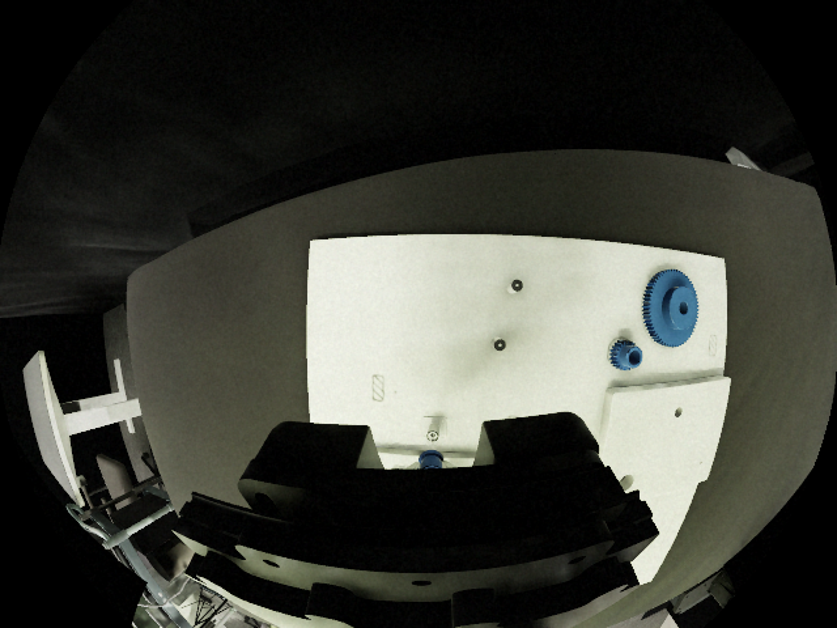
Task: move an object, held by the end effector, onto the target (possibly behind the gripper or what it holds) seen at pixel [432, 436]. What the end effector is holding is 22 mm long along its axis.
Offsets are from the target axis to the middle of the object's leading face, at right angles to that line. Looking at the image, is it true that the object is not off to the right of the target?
No
